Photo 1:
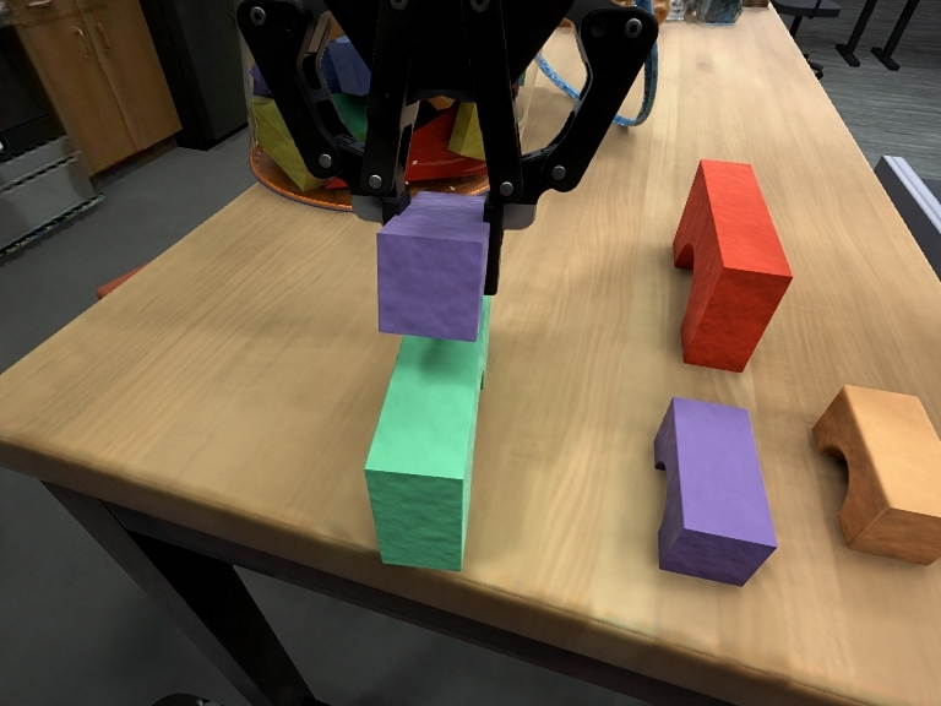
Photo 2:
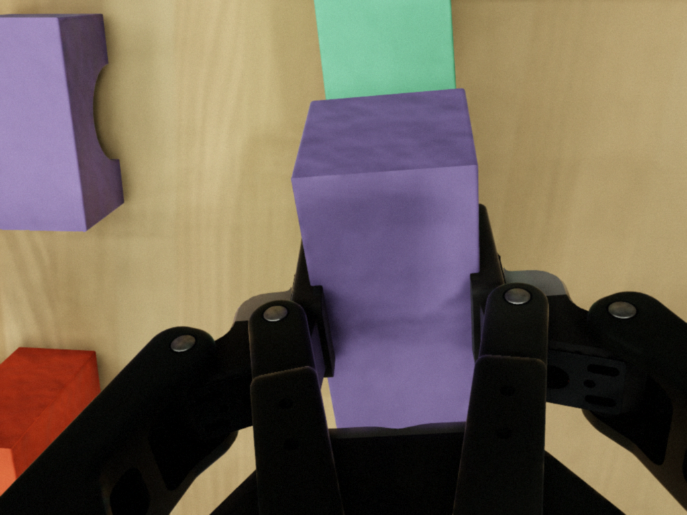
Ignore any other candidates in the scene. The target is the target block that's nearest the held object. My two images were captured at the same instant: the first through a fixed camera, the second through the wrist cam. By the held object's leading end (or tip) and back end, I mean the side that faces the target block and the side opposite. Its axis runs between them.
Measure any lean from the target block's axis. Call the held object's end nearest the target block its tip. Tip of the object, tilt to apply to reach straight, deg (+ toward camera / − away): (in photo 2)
-15°

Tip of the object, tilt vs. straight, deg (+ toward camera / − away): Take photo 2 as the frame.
15°

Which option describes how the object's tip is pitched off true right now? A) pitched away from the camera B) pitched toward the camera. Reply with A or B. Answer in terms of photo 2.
B

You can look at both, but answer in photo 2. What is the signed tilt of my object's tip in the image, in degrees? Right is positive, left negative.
-2°

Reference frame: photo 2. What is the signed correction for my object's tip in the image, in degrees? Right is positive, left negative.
2°

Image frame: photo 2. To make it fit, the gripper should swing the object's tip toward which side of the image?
Right
